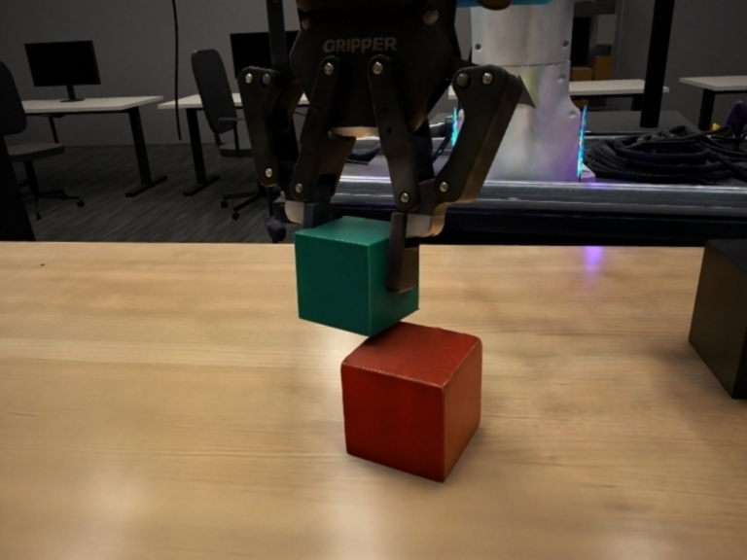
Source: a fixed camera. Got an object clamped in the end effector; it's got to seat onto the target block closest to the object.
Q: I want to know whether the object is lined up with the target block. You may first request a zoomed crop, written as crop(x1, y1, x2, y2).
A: crop(260, 160, 600, 500)
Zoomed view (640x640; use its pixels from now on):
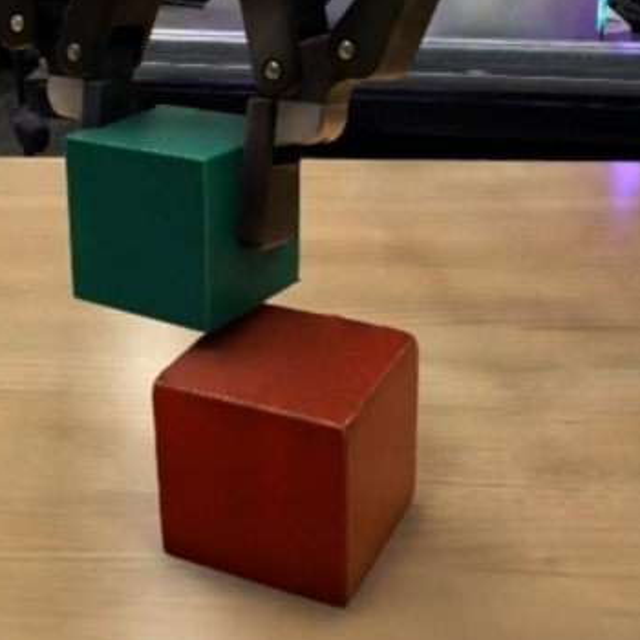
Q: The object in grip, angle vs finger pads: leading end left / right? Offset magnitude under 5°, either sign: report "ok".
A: ok
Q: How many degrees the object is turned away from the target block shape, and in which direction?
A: 6° clockwise
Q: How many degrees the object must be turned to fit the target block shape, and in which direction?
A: 6° counterclockwise
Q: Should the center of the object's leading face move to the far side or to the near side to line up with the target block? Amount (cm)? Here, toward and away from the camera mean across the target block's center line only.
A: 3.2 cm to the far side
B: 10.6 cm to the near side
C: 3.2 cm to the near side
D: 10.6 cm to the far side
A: C
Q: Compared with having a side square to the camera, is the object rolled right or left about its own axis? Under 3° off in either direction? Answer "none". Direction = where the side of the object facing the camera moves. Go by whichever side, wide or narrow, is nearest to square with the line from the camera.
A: left
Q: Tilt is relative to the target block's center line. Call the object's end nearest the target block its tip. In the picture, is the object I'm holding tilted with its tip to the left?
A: Yes
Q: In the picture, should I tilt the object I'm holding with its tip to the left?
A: No
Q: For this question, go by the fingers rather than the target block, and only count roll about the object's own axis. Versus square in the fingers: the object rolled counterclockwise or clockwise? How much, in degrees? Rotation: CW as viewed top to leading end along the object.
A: 6° clockwise
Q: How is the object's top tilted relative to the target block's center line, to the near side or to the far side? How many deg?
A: 4° to the far side
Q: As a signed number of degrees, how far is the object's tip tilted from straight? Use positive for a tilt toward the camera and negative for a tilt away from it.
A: +4°
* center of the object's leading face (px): (188, 290)
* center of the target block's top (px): (288, 354)
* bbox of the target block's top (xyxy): [148, 296, 420, 427]
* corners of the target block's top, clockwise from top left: (148, 379), (242, 296), (420, 330), (346, 427)
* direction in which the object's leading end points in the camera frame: [0.01, 0.95, 0.31]
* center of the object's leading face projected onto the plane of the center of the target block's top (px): (189, 300)
